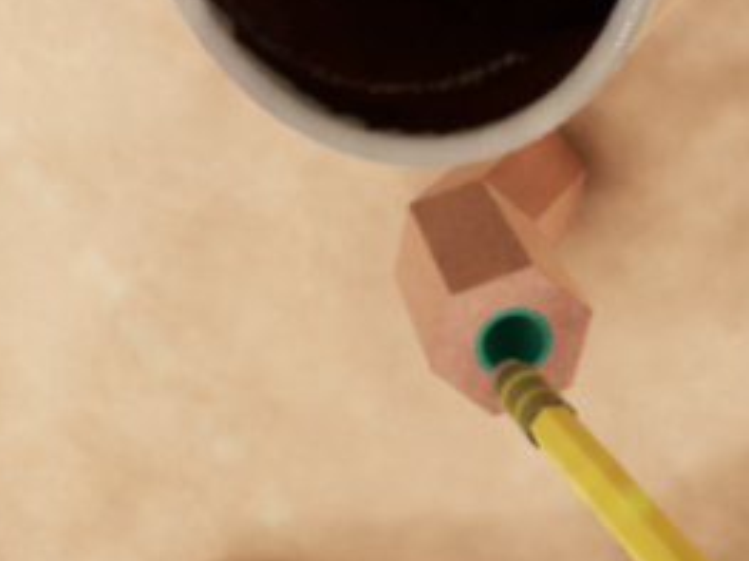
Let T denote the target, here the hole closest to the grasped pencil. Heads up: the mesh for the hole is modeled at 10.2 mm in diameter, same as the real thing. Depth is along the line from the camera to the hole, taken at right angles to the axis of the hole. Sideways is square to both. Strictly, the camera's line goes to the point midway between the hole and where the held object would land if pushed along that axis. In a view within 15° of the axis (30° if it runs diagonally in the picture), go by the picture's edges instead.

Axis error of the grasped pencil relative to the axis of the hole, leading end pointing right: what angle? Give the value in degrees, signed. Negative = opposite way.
-8

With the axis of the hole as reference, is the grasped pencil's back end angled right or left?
Right
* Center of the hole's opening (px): [513, 343]
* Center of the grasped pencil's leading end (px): [508, 374]
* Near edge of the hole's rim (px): [501, 318]
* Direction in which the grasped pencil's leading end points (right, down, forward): [-0.36, -0.43, 0.83]
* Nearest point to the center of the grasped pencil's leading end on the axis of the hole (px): [528, 372]
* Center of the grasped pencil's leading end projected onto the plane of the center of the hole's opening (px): [493, 345]
